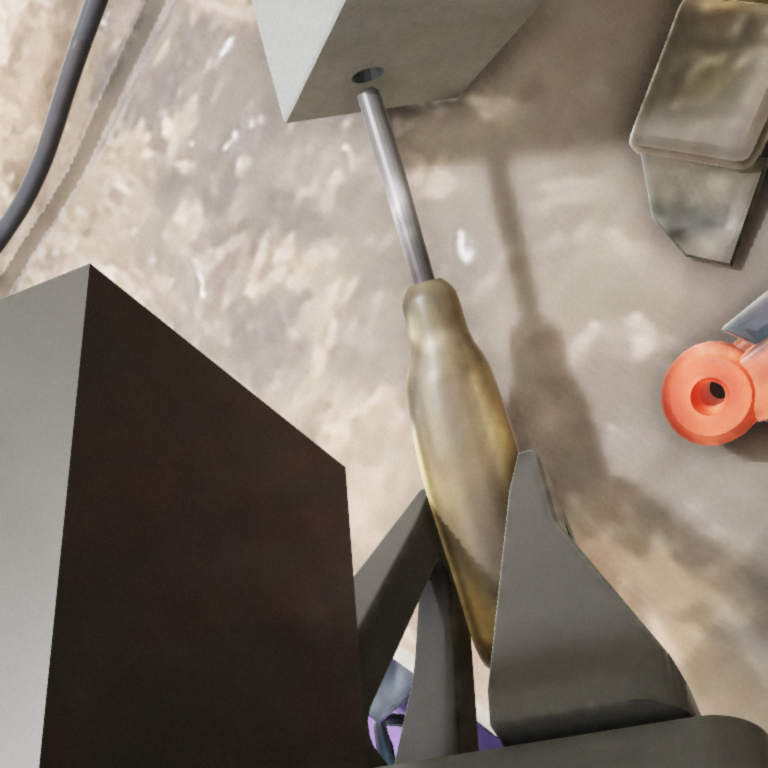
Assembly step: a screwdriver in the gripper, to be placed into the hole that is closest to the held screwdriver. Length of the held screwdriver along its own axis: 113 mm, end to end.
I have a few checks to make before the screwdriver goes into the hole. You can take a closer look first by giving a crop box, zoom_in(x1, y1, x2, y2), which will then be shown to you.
zoom_in(250, 50, 470, 270)
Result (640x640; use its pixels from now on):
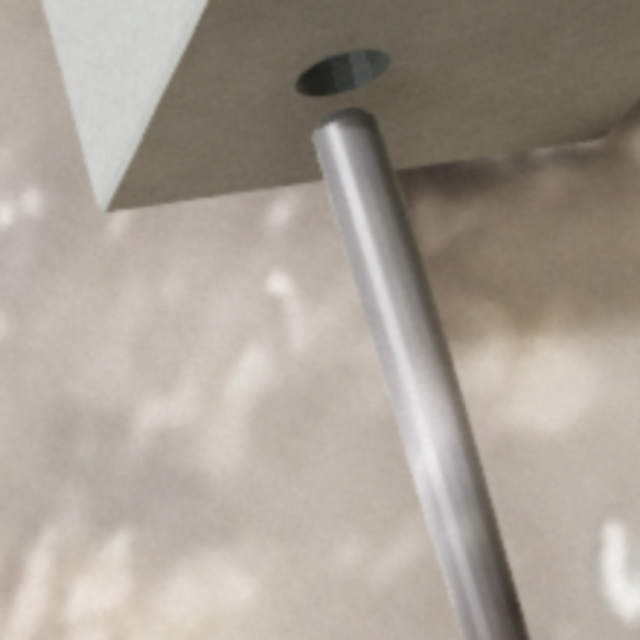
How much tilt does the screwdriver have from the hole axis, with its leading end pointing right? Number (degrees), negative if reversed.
-2
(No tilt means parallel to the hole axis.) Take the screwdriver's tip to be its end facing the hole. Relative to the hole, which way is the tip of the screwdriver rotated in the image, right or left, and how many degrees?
Left, 2 degrees
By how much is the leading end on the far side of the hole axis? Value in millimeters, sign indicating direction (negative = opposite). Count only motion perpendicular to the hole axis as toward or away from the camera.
-0.3
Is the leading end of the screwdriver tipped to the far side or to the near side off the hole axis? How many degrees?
Near side, 4°
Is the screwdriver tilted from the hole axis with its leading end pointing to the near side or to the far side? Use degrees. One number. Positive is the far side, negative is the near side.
-4
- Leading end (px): [340, 115]
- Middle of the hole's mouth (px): [342, 73]
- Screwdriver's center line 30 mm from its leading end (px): [478, 562]
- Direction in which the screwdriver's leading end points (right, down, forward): [-0.30, -0.95, -0.03]
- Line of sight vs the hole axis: 69°
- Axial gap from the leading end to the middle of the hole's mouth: 2.7 mm
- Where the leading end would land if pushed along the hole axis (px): [329, 75]
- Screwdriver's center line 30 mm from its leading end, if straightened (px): [462, 562]
